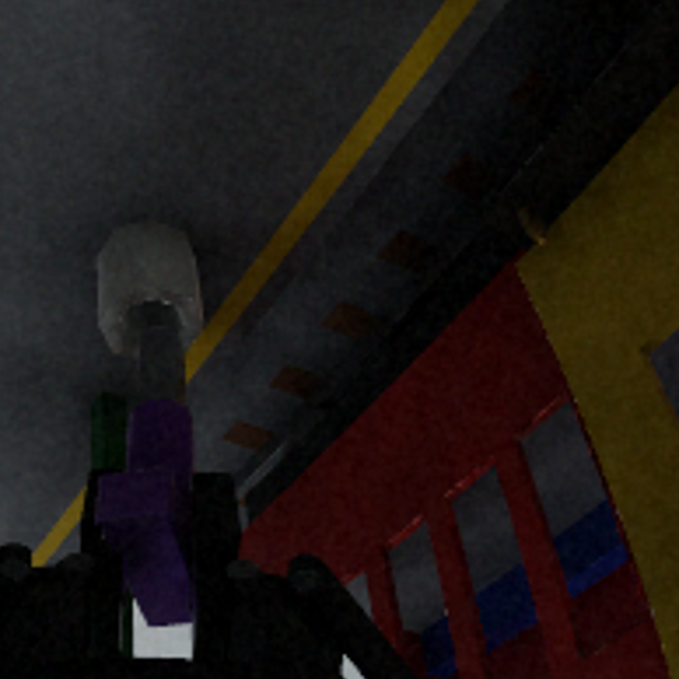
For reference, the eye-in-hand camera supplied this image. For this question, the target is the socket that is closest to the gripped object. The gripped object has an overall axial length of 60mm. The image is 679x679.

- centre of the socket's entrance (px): [151, 326]
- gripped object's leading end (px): [162, 334]
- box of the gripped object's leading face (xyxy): [143, 320, 181, 348]
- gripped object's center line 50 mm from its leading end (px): [158, 529]
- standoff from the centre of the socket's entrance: 8 mm
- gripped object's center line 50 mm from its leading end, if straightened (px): [176, 531]
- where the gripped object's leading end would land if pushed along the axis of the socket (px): [160, 308]

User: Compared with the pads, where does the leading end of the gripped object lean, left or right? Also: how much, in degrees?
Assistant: 0 degrees

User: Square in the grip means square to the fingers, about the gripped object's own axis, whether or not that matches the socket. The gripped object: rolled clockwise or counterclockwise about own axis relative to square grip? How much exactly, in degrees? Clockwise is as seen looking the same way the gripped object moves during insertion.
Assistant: Unclear from this view: probably between 1 degree counterclockwise and 33 degrees counterclockwise. I'd look again from closer, or from another side.

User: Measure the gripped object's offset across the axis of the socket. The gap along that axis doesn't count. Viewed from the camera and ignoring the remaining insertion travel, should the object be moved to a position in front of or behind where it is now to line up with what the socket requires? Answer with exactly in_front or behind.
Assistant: behind

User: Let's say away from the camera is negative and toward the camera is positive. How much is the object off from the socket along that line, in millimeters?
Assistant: +5 mm

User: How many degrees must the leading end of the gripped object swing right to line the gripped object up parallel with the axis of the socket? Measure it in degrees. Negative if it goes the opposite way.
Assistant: -4

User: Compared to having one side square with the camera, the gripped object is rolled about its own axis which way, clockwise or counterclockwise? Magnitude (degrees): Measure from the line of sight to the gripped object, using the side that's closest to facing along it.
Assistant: Can't tell exactly from this view: somewhere between 7 degrees counterclockwise and 39 degrees counterclockwise. A closer look or another angle would help.
